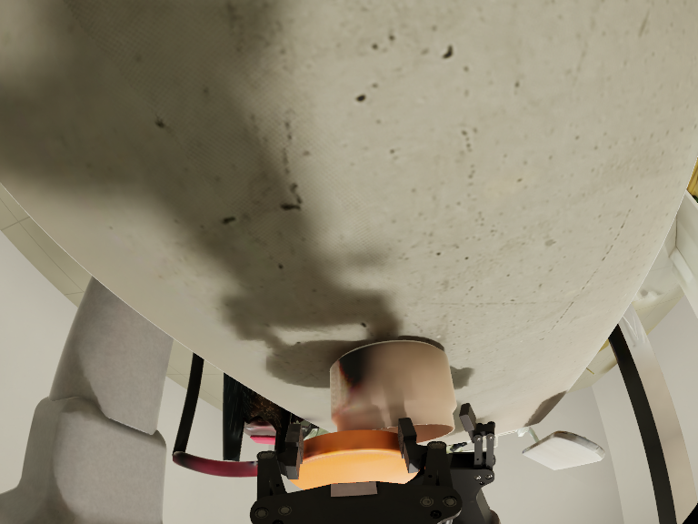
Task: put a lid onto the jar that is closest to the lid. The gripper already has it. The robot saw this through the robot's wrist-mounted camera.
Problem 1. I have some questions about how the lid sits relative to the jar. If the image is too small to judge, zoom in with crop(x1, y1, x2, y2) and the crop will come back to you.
crop(200, 214, 510, 524)
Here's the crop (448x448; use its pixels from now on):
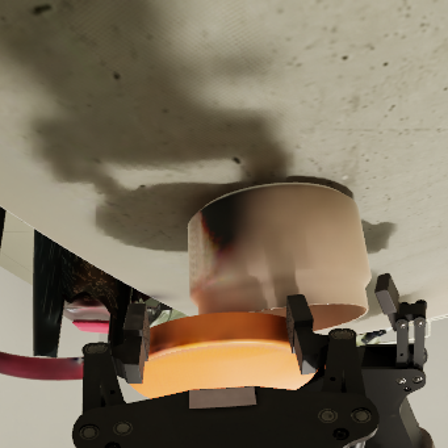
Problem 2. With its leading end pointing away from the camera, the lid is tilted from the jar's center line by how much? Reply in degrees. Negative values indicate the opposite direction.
+16
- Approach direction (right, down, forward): [-0.05, -0.76, 0.64]
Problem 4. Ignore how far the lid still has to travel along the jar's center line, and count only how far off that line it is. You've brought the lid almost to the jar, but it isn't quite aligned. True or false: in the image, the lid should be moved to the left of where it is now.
False
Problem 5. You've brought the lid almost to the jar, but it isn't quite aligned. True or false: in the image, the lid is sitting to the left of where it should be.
True
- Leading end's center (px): (221, 355)
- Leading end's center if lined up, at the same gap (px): (286, 350)
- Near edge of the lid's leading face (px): (211, 313)
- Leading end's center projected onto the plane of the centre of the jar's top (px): (220, 328)
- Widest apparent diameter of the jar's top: 170 px
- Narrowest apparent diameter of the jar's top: 29 px
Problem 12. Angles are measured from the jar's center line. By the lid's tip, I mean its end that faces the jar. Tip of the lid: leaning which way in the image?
Left
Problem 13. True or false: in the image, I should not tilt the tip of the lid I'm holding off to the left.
True
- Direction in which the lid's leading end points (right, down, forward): [-0.06, -0.55, 0.83]
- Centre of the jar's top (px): (284, 323)
